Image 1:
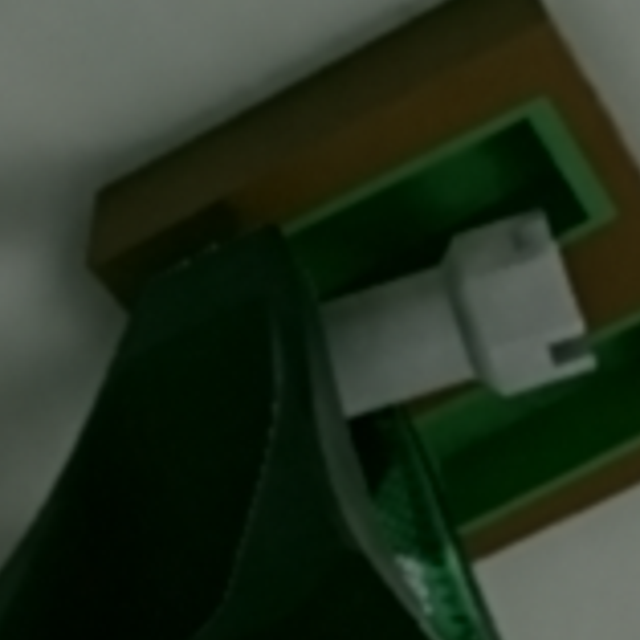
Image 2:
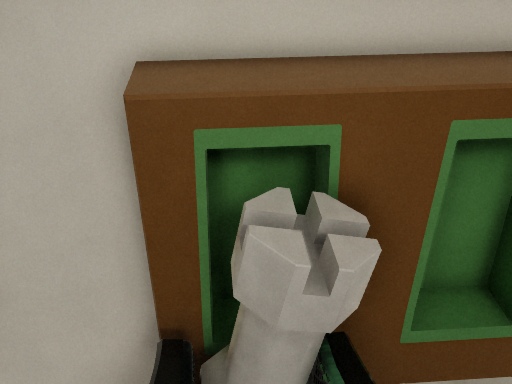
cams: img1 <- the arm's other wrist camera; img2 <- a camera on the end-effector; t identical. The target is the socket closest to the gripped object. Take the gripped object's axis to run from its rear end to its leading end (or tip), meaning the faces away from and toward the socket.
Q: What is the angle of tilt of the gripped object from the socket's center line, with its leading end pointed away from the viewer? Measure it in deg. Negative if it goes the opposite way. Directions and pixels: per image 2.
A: 0
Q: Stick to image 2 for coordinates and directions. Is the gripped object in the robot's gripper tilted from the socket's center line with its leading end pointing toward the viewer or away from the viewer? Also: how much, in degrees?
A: 0 degrees
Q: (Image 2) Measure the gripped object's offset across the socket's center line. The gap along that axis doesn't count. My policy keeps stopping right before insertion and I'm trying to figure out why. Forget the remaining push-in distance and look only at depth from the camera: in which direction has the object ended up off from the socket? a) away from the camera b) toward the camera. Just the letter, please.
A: a
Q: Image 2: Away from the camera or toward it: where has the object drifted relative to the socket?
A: Away from it
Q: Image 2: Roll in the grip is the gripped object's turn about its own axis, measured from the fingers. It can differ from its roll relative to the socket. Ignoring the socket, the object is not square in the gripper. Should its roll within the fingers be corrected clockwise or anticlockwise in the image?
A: Anticlockwise
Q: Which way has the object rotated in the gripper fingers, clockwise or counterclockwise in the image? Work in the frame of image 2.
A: Clockwise
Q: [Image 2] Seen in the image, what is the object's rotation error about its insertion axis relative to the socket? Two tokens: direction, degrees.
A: clockwise 12
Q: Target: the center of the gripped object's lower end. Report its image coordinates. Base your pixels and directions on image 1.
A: (393, 276)
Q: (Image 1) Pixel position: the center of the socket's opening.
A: (417, 242)
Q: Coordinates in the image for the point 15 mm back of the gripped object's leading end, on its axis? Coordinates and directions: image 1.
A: (409, 360)
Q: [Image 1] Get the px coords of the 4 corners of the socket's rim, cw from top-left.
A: (237, 262), (523, 110), (594, 223), (319, 364)
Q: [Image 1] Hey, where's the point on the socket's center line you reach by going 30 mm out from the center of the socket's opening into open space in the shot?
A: (455, 413)
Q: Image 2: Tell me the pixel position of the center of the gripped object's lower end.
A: (271, 286)
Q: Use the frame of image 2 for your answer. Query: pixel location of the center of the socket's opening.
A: (267, 255)
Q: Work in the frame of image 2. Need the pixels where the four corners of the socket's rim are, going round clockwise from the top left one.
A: (198, 149), (336, 144), (320, 336), (212, 342)
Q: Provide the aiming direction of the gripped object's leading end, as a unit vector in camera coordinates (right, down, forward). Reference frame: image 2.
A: [-0.09, -0.53, 0.84]
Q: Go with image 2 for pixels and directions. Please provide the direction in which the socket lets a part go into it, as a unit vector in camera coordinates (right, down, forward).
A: [-0.07, -0.53, 0.85]
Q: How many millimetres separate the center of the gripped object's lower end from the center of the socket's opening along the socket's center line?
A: 3.4 mm
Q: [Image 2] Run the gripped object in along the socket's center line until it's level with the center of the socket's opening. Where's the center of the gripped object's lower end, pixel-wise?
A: (269, 274)
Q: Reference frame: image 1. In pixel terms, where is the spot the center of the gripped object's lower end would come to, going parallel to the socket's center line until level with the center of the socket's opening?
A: (389, 259)
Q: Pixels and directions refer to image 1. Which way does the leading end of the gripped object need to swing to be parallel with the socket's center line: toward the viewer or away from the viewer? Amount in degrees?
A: 1 degree away
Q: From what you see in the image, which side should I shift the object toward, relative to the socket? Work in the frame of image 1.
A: The right
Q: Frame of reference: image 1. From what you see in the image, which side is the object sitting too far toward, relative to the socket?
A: The left
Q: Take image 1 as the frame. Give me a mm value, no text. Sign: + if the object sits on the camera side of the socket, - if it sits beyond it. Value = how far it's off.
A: -2.0
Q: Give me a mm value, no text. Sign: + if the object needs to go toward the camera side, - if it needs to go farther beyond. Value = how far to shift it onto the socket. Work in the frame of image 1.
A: 2.0
